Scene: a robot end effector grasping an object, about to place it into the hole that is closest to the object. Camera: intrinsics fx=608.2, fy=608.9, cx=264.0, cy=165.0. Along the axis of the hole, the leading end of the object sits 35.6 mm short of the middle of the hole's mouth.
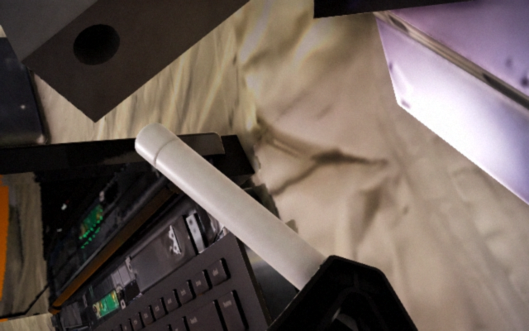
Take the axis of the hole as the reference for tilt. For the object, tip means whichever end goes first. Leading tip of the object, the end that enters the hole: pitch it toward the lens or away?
Away

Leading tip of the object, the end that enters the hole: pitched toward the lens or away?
Toward the lens

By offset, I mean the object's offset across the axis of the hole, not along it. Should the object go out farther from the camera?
No

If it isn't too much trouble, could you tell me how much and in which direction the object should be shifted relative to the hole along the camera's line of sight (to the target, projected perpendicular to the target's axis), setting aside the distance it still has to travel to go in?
6.7 mm toward the camera

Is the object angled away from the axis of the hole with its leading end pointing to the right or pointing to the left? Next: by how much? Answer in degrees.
15 deg left

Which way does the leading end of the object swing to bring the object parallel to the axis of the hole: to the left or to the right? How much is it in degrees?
15 deg right

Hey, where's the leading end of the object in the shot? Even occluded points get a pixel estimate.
(146, 135)

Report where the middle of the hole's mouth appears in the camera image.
(96, 45)

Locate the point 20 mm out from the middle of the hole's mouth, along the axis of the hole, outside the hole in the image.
(122, 84)

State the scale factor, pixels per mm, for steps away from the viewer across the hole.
2.6

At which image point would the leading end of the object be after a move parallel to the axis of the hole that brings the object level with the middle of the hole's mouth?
(100, 63)
